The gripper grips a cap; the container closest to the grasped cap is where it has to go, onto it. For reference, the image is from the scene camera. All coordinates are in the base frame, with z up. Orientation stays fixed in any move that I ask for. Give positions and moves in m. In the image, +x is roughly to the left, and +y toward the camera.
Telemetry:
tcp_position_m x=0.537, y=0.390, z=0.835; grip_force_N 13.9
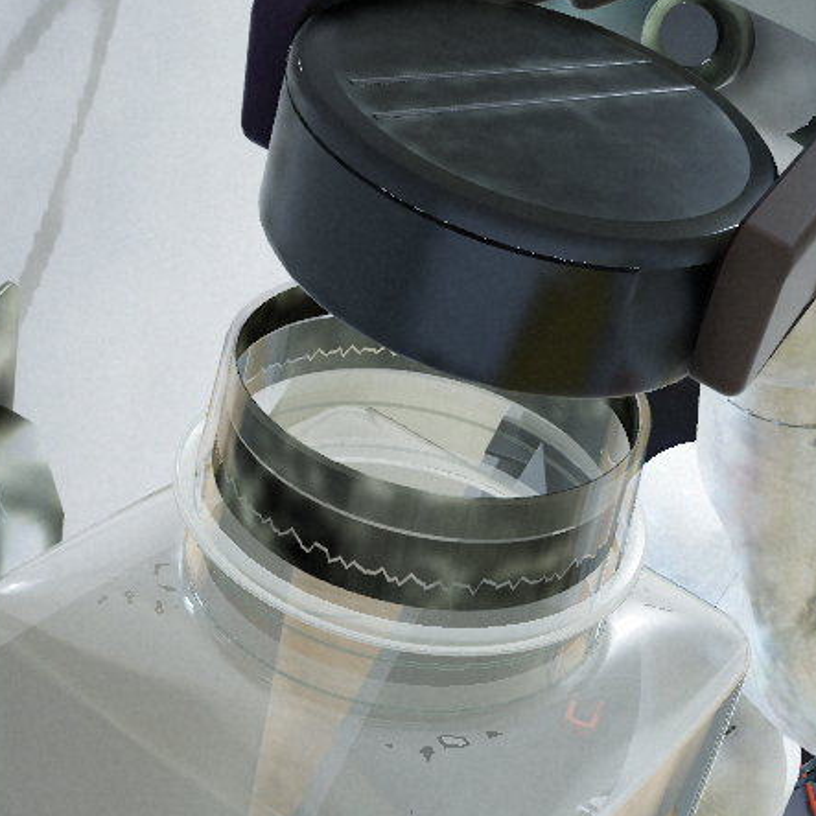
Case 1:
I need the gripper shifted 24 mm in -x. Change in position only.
x=-0.024, y=0.000, z=0.000
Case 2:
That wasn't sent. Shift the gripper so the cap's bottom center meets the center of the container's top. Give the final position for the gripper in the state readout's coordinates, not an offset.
x=0.541, y=0.400, z=0.824
